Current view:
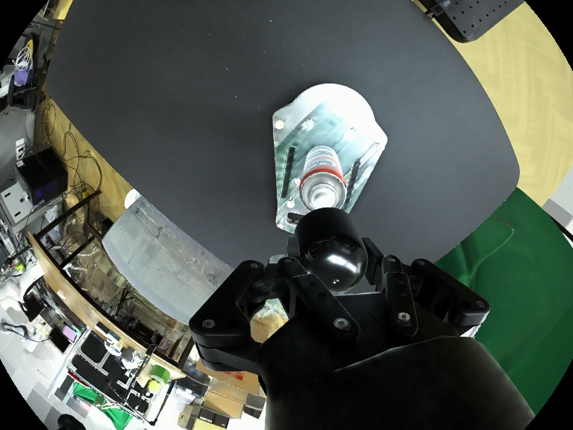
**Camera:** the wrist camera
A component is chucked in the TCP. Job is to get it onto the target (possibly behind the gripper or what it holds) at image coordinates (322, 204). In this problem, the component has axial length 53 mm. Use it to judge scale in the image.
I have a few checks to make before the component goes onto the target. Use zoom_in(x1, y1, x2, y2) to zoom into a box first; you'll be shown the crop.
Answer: zoom_in(280, 190, 390, 300)
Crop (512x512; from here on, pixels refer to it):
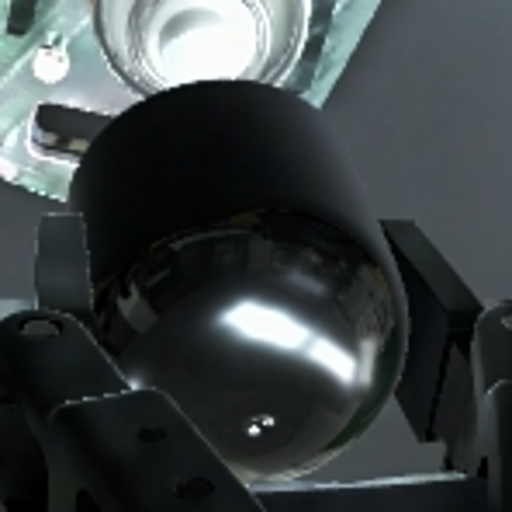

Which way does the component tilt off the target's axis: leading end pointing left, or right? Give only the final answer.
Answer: Left

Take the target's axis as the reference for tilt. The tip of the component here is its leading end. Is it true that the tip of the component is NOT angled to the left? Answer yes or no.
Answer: no

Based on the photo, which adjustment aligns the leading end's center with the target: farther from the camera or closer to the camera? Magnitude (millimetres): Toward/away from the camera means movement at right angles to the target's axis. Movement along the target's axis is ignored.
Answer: Closer, 9.3 mm

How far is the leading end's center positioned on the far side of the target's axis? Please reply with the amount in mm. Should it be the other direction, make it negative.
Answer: 9.3

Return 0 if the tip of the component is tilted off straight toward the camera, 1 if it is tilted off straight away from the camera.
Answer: 0

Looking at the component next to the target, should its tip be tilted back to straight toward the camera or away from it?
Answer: Its tip should be tilted back away from the camera.
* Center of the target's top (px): (199, 65)
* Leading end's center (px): (213, 208)
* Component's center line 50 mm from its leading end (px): (256, 413)
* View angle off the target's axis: 25.8 degrees
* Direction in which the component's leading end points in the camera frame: [0.02, -0.50, 0.86]
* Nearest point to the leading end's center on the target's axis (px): (199, 163)
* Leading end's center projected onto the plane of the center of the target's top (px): (211, 105)
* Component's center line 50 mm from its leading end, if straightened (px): (212, 406)
